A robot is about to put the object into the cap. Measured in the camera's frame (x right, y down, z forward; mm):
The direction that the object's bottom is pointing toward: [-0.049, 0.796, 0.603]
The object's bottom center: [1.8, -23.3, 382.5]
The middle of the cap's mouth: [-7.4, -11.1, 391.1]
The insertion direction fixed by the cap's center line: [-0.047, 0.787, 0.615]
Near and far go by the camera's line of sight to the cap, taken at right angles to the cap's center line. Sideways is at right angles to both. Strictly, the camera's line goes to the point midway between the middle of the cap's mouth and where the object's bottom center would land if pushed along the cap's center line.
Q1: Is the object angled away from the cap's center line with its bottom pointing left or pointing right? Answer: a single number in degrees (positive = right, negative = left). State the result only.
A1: 0
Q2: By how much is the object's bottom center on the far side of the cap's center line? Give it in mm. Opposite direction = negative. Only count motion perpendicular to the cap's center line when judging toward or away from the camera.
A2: +1
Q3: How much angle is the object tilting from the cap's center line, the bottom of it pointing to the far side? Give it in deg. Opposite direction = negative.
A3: -1
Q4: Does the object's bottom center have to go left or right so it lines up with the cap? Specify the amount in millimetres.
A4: Left, 8 mm
